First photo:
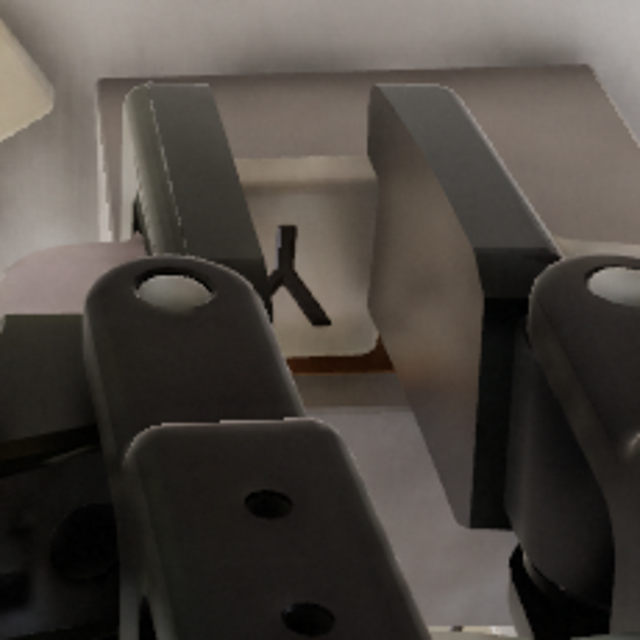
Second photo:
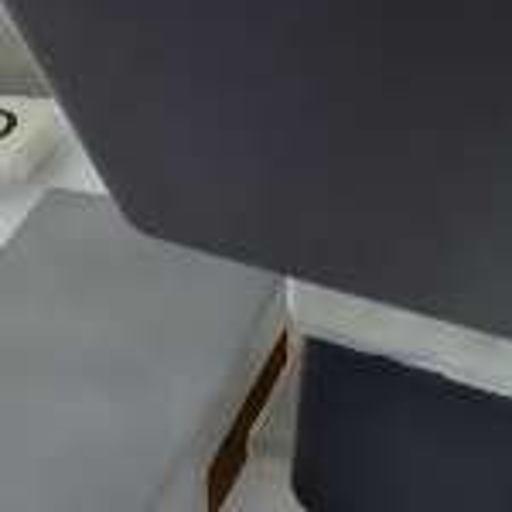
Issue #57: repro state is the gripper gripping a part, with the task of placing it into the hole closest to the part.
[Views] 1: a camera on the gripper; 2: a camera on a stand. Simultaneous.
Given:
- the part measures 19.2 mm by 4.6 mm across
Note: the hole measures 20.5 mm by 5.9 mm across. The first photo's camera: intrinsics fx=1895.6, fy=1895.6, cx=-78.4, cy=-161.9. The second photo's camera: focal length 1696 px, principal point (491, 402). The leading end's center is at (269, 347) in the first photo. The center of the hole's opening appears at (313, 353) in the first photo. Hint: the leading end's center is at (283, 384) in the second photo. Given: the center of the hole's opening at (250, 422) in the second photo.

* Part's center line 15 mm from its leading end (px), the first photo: (279, 210)
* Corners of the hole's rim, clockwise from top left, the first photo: (200, 336), (418, 331), (431, 370), (206, 375)
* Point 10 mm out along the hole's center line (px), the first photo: (315, 261)
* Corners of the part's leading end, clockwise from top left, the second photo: (318, 293), (322, 332), (246, 480), (239, 441)
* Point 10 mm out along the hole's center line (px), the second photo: (363, 442)
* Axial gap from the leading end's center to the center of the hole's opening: 1.6 mm
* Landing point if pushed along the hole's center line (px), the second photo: (265, 380)
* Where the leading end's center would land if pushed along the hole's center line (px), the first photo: (269, 361)
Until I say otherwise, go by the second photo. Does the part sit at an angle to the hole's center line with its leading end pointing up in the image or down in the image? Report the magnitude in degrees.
Up, 0.3 degrees
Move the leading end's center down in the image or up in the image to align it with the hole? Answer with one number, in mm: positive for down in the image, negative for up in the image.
3.7
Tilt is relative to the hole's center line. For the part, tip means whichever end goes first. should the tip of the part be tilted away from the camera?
no
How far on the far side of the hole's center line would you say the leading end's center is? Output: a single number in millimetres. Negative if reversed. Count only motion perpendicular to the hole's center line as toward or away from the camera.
2.4
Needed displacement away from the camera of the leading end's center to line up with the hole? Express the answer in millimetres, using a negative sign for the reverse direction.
-2.4
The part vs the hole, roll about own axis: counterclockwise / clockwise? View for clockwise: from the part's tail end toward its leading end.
Counterclockwise
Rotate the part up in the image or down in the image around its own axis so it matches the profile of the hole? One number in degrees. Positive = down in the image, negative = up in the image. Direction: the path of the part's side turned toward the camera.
-4.9
